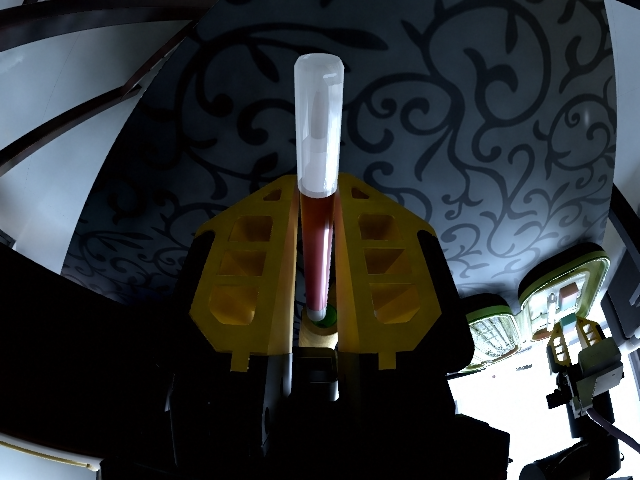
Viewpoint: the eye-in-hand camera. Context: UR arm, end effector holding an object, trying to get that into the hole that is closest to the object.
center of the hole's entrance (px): (323, 315)
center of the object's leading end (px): (316, 313)
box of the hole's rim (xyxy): [311, 304, 336, 326]
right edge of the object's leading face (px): (325, 315)
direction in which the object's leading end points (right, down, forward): [-0.01, 0.62, 0.78]
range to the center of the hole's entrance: 18.2 cm
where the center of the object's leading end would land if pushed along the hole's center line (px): (316, 314)
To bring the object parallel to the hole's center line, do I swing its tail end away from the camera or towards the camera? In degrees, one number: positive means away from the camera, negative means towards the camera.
+1
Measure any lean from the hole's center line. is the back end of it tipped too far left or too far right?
left
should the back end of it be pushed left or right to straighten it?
right
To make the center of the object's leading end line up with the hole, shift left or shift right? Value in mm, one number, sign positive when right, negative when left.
+5
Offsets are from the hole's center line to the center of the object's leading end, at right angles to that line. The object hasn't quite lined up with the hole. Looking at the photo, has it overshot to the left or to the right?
It has overshot to the left.
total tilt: 4 deg
